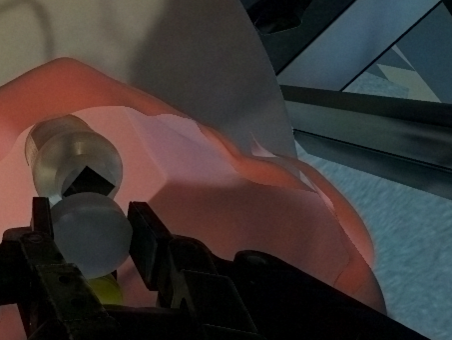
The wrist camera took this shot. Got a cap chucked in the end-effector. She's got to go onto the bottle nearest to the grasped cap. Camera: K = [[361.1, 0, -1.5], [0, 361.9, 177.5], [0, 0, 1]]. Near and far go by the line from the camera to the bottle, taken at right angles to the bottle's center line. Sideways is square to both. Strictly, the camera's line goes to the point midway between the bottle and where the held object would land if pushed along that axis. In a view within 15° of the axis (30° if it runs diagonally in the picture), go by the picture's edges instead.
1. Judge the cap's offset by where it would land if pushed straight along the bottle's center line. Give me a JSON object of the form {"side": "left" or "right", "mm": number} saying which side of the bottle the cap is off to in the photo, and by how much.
{"side": "left", "mm": 12}

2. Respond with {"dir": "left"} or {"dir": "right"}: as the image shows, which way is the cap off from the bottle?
{"dir": "left"}

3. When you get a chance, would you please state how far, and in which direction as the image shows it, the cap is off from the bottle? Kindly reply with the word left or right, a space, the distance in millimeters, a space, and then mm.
left 12 mm

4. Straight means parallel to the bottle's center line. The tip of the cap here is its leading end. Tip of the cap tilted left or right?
Right

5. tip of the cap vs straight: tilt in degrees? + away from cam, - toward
-4.3°

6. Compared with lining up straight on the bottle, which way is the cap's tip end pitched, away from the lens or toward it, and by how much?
Toward the lens, 4.3°

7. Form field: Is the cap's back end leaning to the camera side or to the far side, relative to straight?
The back end leans 4.3° to the far side.
